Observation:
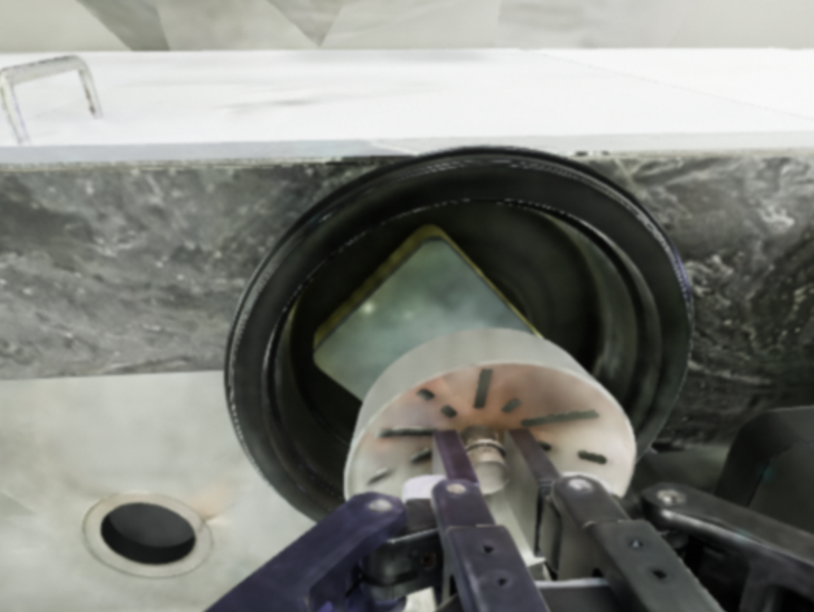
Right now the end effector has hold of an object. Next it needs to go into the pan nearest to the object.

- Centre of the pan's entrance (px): [462, 405]
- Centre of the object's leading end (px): [475, 435]
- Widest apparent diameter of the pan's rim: 410 px
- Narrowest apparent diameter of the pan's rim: 331 px
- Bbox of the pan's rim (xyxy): [261, 199, 662, 538]
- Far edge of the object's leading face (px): [500, 513]
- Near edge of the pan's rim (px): [399, 214]
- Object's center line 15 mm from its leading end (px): [483, 465]
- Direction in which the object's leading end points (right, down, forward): [-0.03, -0.60, 0.80]
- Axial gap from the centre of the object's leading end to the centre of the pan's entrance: 30.1 mm
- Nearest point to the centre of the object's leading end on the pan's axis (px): [478, 456]
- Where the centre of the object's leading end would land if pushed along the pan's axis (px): [458, 385]
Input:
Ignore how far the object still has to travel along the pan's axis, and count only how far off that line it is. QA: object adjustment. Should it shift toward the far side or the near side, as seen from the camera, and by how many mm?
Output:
Far side, 9.5 mm
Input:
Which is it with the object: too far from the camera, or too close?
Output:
Too close to the camera, 9.5 mm.
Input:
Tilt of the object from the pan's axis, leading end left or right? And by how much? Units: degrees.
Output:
2.2° right
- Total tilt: 2.4°
